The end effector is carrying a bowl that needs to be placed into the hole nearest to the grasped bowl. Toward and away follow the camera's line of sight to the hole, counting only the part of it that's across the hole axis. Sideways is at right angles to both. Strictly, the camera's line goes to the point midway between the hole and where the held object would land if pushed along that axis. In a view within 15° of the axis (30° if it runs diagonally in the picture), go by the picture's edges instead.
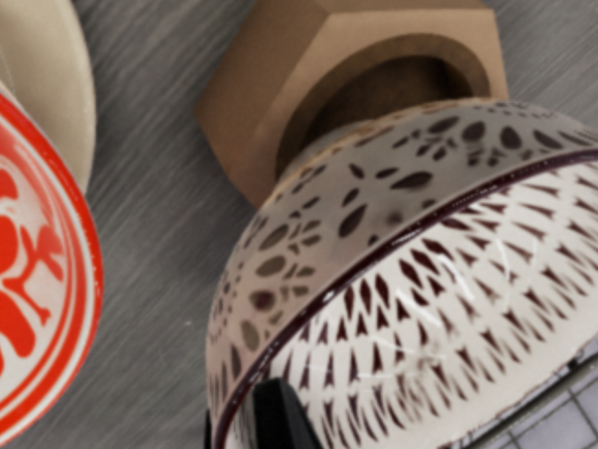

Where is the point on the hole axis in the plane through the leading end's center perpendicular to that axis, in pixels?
[394, 147]

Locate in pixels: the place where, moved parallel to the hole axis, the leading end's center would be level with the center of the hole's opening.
[345, 187]

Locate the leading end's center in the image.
[348, 191]

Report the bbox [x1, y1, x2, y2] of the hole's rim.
[297, 55, 473, 219]

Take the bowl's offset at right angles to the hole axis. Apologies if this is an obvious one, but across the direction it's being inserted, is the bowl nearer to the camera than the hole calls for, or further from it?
further

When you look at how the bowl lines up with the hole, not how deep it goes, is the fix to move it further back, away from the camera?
No

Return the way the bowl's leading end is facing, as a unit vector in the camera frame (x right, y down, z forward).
[-0.40, -0.76, 0.52]

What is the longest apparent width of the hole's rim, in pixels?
201 px

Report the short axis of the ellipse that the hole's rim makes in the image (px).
133 px

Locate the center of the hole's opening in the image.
[391, 144]

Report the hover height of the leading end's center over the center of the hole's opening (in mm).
1.6 mm
